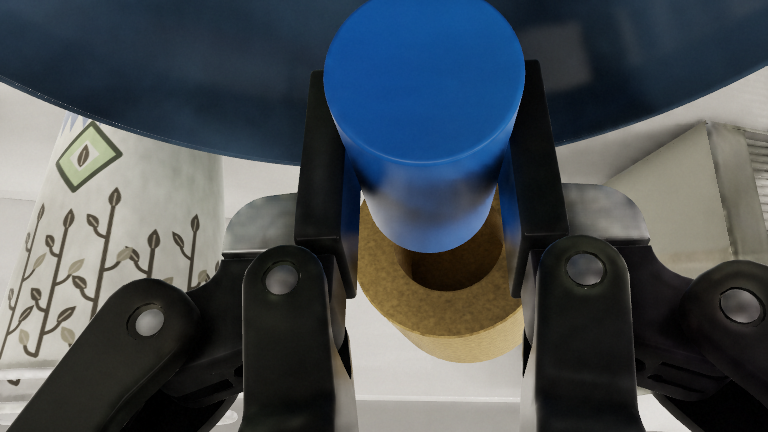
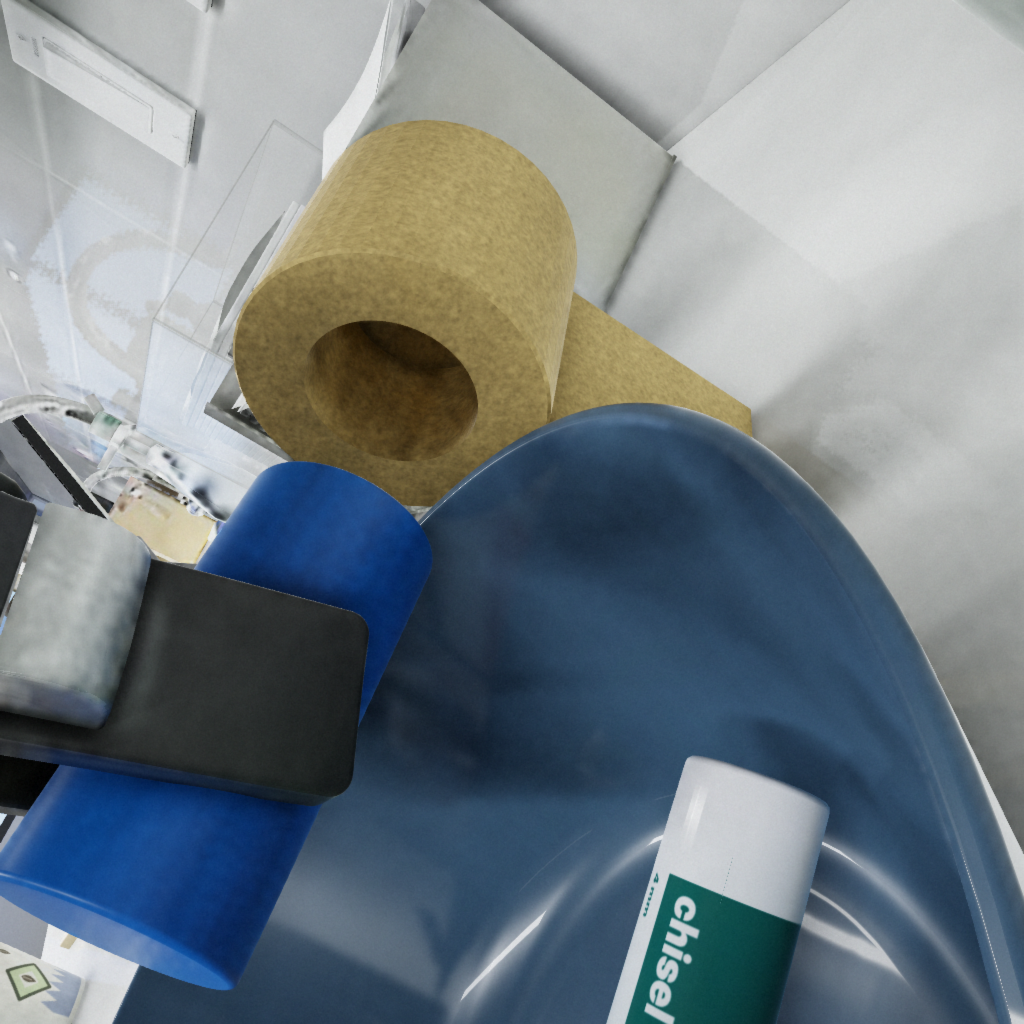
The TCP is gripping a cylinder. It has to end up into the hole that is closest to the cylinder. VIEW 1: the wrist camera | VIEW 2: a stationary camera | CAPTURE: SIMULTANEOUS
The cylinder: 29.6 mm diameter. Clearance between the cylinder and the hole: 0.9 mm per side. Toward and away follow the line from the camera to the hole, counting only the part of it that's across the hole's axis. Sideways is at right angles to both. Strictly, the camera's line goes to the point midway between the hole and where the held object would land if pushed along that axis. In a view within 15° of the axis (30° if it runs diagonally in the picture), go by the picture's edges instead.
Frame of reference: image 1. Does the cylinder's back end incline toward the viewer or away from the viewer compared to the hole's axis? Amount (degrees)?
Toward, 8°
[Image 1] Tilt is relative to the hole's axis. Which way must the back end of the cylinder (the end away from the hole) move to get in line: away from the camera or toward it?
Away from the camera
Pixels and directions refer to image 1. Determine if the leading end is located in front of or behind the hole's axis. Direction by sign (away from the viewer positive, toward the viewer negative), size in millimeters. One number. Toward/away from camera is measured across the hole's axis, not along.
0.5
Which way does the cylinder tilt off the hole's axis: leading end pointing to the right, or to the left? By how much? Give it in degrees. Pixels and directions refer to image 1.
Left, 6°
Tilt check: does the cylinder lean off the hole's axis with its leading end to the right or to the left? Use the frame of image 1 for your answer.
Left
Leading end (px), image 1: (429, 192)
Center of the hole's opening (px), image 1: (447, 237)
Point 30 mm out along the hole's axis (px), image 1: (431, 197)
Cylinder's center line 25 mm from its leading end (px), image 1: (427, 155)
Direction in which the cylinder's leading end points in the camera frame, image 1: [0.09, 0.26, 0.96]
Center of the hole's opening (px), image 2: (390, 395)
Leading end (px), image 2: (343, 529)
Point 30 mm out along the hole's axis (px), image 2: (343, 519)
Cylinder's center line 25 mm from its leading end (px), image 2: (264, 666)
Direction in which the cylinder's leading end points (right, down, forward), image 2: [0.30, -0.73, 0.61]
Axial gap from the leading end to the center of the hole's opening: 31.9 mm
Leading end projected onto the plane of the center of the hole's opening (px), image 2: (392, 396)
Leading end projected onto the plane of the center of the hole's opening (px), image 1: (446, 235)
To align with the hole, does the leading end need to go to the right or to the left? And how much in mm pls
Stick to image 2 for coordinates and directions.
Left, 0.5 mm
